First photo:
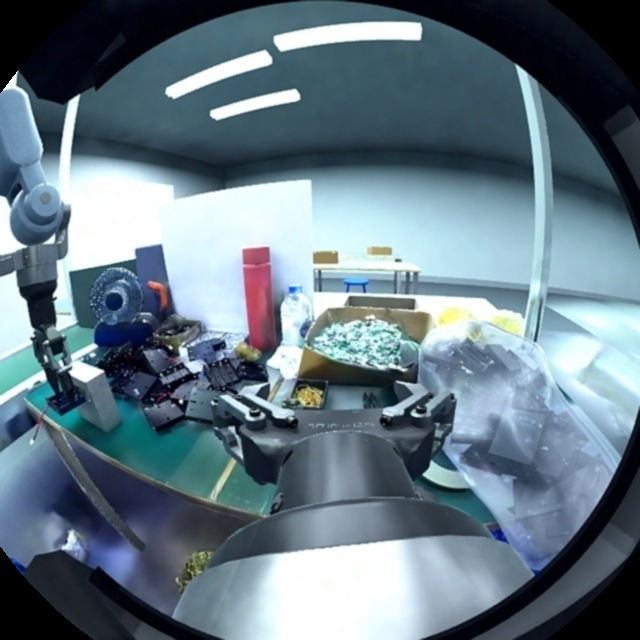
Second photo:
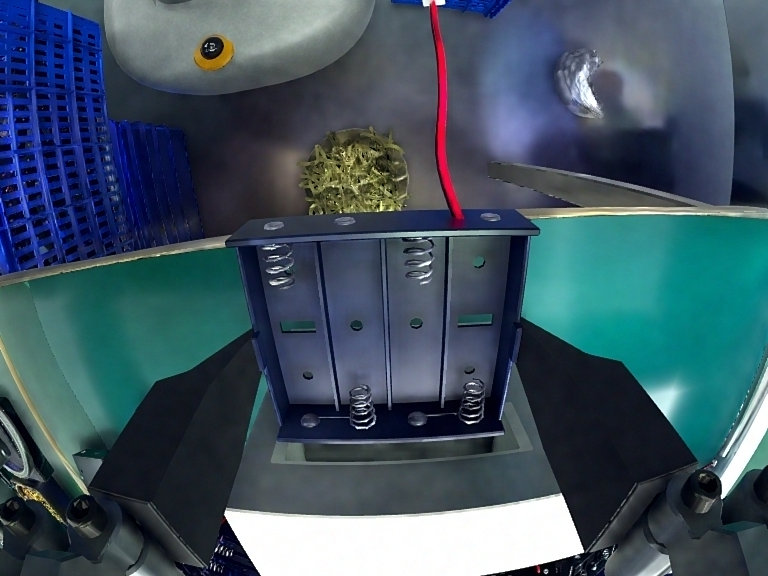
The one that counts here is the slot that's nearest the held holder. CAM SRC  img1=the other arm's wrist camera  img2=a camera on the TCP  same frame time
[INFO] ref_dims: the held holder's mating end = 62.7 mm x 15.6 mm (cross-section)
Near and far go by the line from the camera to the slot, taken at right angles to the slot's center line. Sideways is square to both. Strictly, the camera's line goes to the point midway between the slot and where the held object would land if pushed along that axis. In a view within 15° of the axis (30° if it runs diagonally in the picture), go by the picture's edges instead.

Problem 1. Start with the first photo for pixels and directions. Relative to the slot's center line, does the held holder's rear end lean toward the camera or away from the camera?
Toward

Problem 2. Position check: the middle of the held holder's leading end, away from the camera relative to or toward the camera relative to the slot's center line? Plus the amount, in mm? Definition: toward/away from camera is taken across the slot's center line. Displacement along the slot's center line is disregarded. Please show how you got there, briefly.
The first photo: leading end at (77, 392), slot at (79, 391)
The second photo: leading end at (390, 424), slot at (401, 435)
Let g be the gap along the axis, d the offset away from the first photo's camera, and s the offset downward in the first photo
s ≈ -0.6 mm
In the first photo it looks 5.0 mm out along the axis: 0.95 g + 0.31 d = 5.0
In the second photo it looks -3.2 mm across the axis (right is positive): 0.88 d - 0.47 s = -3.2
Solving: g = 6.6 mm, d = -4.0 mm
So: 4.0 mm toward

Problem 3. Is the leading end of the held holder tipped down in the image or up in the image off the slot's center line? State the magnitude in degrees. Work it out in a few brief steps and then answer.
Leading end at (77, 392)
50 mm back along its center line: (56, 404)
If it were straight, that would be at (56, 406)
The difference has a component of 1.9 px up in the image
At about 0.61 px/mm, that's 1.9 / 0.61 = 3.1 mm
Its rear end leans asin(3.1 / 50) = 4° that way, so its leading end points down in the image
So: 4° down

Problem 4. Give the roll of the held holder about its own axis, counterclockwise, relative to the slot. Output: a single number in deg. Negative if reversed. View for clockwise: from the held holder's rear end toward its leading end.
-1
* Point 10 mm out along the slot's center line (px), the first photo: (75, 394)
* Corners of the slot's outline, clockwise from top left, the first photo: (70, 382), (86, 390), (90, 401), (74, 392)
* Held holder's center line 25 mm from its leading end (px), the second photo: (387, 354)
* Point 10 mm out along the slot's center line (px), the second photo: (401, 410)
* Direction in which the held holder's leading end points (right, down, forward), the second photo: [0.04, 0.90, 0.43]
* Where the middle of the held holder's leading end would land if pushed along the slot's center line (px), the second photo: (390, 440)
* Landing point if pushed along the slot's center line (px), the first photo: (80, 390)

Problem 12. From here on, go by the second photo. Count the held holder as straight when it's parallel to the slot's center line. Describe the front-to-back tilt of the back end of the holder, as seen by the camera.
Leaning toward the camera

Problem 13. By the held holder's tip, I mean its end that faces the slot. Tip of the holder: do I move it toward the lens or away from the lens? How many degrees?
Toward the lens, 4°
